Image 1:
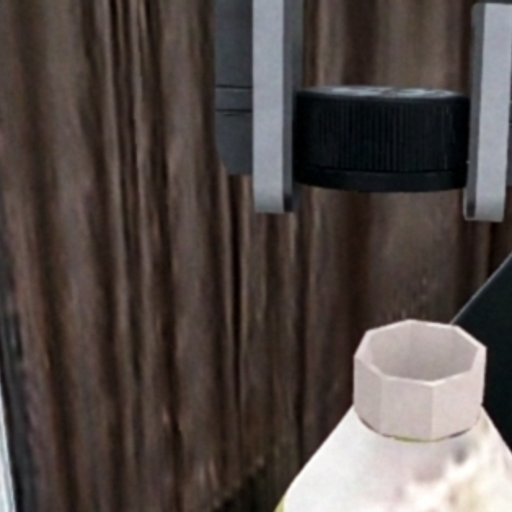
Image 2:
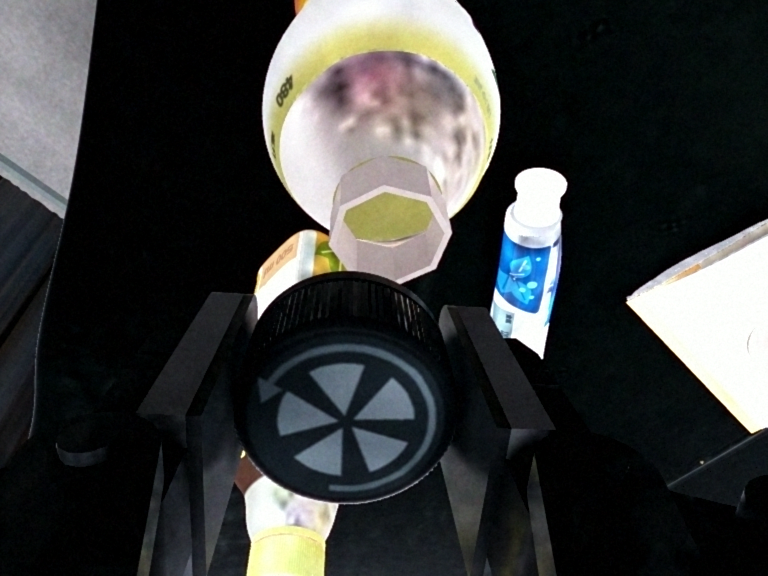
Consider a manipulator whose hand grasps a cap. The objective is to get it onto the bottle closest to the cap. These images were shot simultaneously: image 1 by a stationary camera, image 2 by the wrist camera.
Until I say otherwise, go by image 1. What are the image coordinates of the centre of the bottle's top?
(421, 351)
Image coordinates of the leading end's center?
(382, 181)
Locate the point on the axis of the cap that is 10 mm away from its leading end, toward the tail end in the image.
(383, 125)
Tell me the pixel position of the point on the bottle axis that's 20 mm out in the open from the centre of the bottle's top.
(424, 258)
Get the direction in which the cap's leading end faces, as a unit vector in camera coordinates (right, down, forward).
[-0.04, 0.97, 0.26]
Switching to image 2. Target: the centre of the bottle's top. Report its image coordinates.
(390, 239)
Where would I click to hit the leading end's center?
(347, 360)
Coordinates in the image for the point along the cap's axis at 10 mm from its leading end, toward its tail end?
(346, 395)
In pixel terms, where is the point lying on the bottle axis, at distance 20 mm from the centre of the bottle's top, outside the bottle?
(394, 302)
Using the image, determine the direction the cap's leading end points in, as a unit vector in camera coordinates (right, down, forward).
[-0.04, -0.41, 0.91]
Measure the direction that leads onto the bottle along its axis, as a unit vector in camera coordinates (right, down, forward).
[-0.03, -0.64, 0.76]
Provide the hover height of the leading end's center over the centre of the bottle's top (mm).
35 mm
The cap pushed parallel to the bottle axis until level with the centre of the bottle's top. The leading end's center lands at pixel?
(351, 235)
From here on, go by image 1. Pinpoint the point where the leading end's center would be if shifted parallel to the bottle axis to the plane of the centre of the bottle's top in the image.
(379, 349)
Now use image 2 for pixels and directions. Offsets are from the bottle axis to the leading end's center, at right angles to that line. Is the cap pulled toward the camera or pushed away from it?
pulled
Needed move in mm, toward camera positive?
-1 mm
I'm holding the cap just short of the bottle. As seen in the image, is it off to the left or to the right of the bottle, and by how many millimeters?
To the left, 8 mm
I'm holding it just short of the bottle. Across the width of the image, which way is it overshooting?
To the left.
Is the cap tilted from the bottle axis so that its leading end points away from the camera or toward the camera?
Away
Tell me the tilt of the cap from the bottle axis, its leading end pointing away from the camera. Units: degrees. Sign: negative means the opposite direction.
16
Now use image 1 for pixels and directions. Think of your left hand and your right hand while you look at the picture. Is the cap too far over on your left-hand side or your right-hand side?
It's too far over on the left-hand side.
